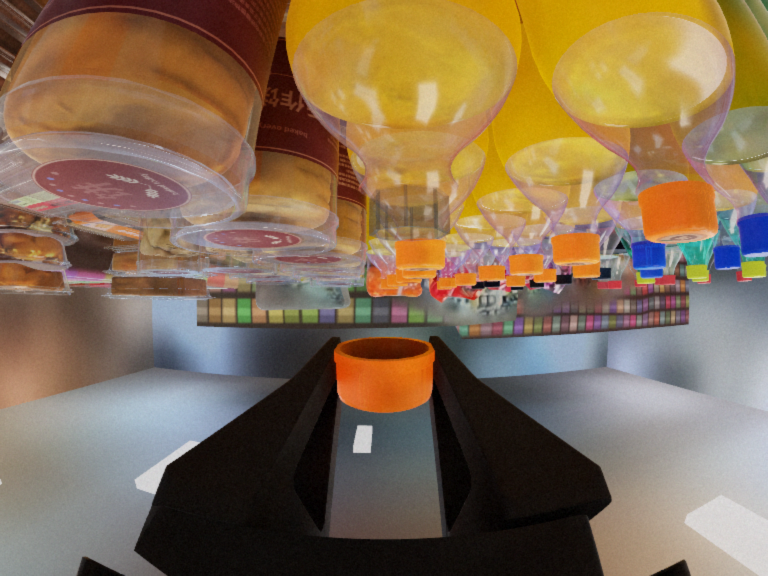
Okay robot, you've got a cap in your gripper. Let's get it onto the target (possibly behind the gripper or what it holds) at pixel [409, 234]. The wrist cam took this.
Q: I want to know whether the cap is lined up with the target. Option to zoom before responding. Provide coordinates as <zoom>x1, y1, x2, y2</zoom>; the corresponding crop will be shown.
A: <zoom>270, 190, 540, 460</zoom>
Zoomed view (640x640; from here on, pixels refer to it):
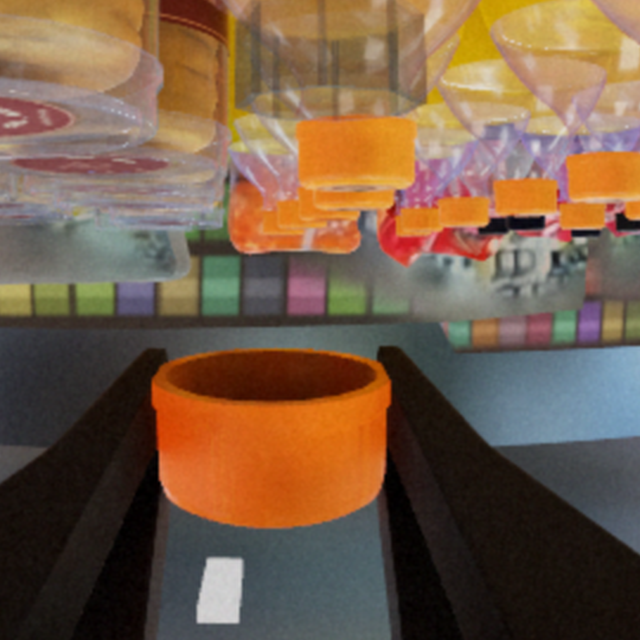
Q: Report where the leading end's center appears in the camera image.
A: (271, 373)
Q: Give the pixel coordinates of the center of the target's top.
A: (330, 105)
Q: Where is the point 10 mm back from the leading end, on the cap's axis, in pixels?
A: (271, 445)
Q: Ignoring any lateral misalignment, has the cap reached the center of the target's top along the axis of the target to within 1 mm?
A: No
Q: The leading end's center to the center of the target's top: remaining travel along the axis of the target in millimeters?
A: 35.8 mm
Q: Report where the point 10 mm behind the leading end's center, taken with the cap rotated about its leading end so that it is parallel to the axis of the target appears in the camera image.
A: (271, 447)
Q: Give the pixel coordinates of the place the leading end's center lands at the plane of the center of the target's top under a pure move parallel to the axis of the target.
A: (270, 101)
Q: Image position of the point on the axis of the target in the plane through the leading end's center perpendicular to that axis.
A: (331, 370)
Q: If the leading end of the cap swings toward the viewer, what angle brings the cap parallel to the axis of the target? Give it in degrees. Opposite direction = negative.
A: -6
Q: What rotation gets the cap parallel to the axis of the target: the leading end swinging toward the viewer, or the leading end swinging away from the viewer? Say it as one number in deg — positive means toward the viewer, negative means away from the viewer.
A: -6
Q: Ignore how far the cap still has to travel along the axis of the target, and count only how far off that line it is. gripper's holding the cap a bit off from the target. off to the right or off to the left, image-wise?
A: to the left
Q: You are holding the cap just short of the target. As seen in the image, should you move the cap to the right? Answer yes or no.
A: Yes
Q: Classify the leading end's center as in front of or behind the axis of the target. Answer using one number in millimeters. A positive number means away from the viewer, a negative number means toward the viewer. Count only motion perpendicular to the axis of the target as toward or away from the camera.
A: -2.7
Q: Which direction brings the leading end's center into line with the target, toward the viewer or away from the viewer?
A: Away
